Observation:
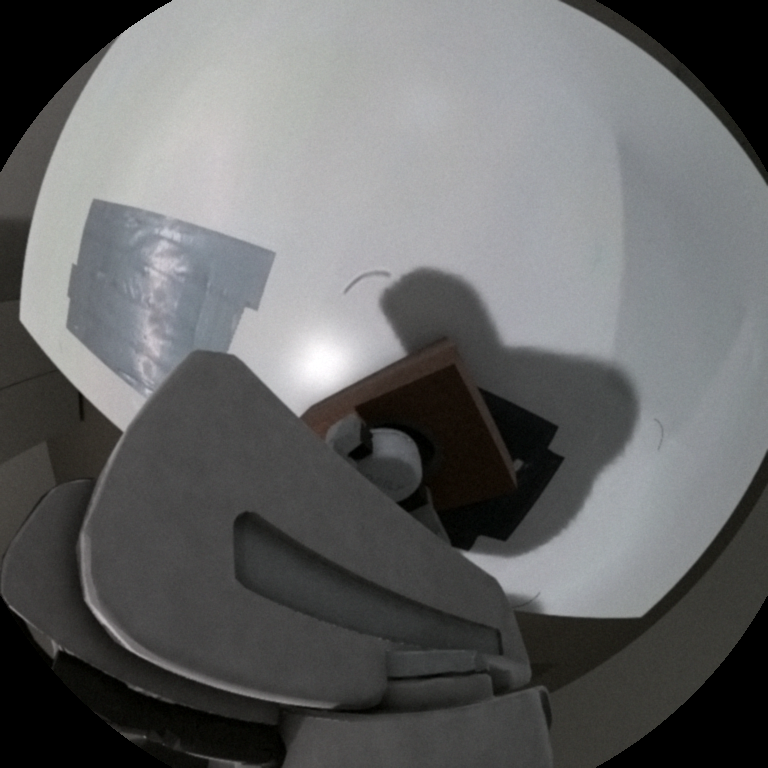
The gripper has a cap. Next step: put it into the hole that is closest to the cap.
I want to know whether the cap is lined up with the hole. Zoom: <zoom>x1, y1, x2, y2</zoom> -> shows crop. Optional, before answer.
<zoom>260, 350, 440, 530</zoom>
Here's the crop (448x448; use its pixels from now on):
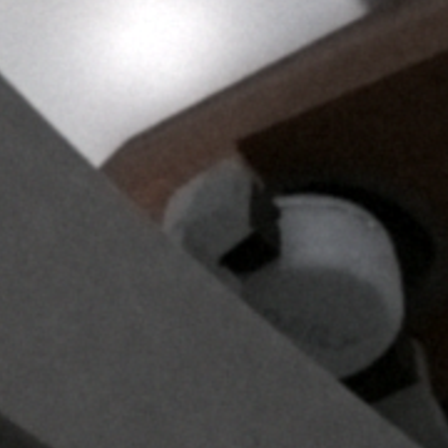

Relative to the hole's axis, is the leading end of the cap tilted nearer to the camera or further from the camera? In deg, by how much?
8 deg further
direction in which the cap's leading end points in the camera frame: [-0.08, -0.45, 0.89]
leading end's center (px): (303, 268)
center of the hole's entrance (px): (340, 258)
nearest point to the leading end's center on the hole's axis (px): (329, 299)
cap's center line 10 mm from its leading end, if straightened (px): (292, 300)
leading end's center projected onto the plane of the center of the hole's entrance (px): (316, 228)

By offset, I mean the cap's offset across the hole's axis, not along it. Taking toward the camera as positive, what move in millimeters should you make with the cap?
-7.2 mm
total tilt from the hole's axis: 18 deg
